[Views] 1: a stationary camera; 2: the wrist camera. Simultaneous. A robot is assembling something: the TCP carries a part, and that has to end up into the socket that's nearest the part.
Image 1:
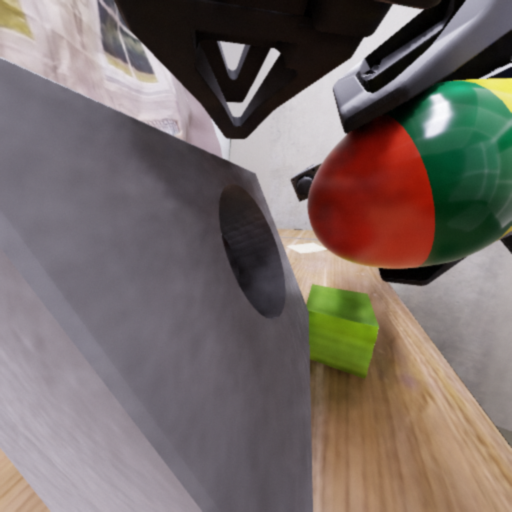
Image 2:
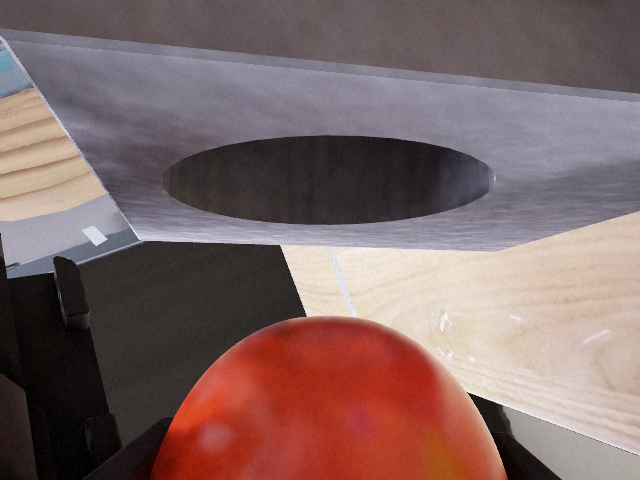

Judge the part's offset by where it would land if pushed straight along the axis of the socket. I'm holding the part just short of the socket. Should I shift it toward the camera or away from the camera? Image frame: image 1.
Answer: I should shift it toward the camera.

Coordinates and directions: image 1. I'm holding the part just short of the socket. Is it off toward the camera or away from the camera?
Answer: It's off away from the camera.

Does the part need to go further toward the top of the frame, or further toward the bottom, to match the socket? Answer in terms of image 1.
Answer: Further toward the bottom

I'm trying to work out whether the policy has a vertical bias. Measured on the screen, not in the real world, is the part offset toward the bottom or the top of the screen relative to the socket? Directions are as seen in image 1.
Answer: Top

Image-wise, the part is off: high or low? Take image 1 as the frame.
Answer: High
